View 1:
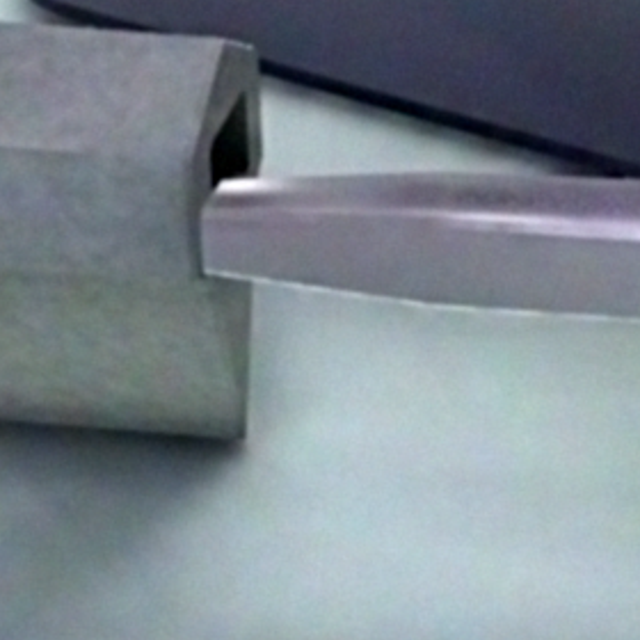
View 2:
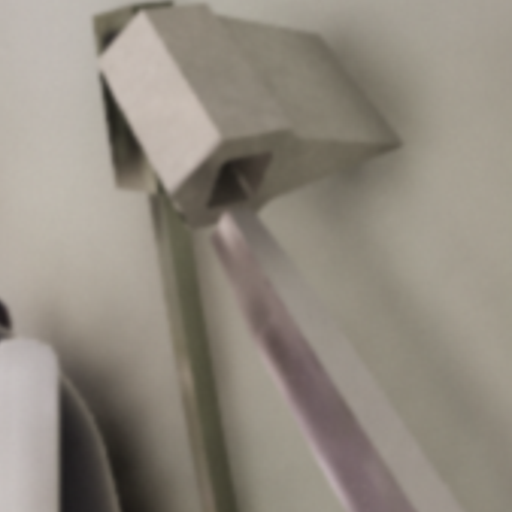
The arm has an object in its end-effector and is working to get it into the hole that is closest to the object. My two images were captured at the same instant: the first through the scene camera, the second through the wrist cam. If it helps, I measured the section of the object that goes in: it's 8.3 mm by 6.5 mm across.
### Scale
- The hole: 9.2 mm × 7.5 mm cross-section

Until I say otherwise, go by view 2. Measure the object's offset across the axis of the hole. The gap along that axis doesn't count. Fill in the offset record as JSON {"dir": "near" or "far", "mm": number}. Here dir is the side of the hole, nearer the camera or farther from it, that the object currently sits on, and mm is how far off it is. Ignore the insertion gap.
{"dir": "far", "mm": 6.8}
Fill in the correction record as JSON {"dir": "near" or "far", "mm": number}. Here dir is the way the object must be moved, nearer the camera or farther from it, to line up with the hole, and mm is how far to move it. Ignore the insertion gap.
{"dir": "near", "mm": 6.8}
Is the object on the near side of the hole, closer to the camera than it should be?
No
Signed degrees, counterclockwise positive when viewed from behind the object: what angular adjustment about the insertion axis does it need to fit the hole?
+9
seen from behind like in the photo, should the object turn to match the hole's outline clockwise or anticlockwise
anticlockwise
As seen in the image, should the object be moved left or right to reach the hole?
Right
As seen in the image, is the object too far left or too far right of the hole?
Too far left
